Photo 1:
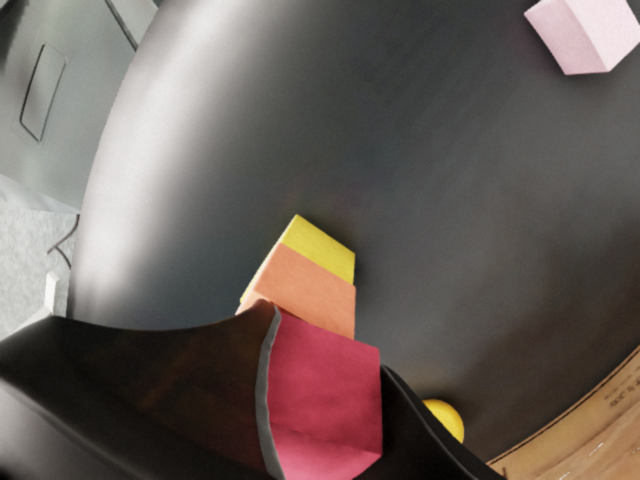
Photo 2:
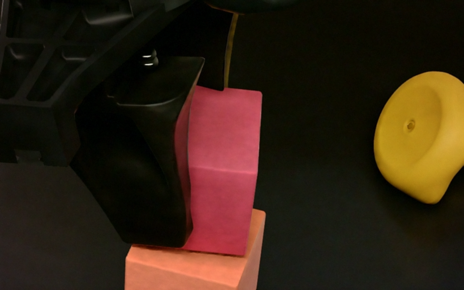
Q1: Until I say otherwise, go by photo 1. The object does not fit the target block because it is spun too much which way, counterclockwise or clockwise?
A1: counterclockwise

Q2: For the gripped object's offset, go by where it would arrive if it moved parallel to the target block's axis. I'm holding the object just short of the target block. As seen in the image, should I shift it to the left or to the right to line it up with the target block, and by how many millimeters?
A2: To the left, 8.3 mm

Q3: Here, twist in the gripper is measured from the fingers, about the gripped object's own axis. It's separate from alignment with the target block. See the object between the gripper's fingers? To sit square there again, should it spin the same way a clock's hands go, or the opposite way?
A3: It should spin the same way as a clock's hands, by 11.4°.

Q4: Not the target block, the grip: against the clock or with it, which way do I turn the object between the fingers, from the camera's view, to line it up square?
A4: with
